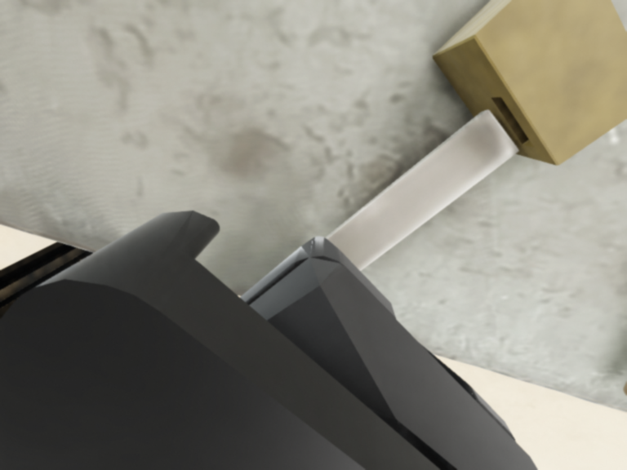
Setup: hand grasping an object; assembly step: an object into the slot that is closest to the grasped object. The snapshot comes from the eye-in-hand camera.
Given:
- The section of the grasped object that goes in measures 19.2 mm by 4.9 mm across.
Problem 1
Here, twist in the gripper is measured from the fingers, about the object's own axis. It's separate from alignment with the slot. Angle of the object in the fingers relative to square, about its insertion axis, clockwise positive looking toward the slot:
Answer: -8°

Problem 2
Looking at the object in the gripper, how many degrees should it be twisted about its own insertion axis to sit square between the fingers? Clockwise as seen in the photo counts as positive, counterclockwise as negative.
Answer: 8°

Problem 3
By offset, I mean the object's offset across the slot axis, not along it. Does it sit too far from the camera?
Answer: Yes.

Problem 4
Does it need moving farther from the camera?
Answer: No.

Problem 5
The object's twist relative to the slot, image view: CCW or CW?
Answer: CCW

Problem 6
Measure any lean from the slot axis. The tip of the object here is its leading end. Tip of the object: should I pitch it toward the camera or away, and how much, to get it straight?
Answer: Toward, 3°

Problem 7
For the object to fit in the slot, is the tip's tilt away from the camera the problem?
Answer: Yes

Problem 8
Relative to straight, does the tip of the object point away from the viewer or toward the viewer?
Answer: away
